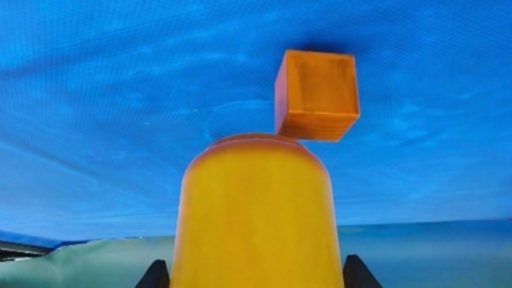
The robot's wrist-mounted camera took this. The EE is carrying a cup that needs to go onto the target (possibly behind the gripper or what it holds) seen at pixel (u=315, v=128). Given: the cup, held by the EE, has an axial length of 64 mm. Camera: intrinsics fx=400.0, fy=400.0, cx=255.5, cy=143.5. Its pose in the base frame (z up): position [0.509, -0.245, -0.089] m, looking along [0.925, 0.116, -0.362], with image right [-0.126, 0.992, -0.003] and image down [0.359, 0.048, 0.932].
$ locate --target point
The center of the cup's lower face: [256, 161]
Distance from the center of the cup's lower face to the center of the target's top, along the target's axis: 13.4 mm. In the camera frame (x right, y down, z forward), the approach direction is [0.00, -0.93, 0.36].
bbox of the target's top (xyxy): [274, 111, 361, 142]
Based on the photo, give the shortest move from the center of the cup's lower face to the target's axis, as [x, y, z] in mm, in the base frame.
[-0.3, 21.6, 0.0]
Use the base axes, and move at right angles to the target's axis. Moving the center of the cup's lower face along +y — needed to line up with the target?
yes
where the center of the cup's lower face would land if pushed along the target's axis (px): [256, 125]
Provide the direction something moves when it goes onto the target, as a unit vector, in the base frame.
[0.00, 0.00, -1.00]
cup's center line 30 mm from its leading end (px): [256, 246]
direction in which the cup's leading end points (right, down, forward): [0.00, -0.86, 0.51]
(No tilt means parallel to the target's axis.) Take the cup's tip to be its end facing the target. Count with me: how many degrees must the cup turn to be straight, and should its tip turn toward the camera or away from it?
9 degrees, toward the camera.
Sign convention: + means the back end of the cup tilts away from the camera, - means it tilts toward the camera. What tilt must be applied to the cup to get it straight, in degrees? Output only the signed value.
+9
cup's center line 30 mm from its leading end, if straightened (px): [256, 249]
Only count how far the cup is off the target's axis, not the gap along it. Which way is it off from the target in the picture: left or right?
Left
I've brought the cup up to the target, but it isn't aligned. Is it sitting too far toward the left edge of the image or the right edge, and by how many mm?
The left edge, 21.2 mm
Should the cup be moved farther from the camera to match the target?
Yes
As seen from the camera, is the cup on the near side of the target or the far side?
near
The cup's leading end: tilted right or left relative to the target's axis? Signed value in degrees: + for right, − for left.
-1
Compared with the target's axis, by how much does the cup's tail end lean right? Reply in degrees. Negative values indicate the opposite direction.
1
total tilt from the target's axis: 9°
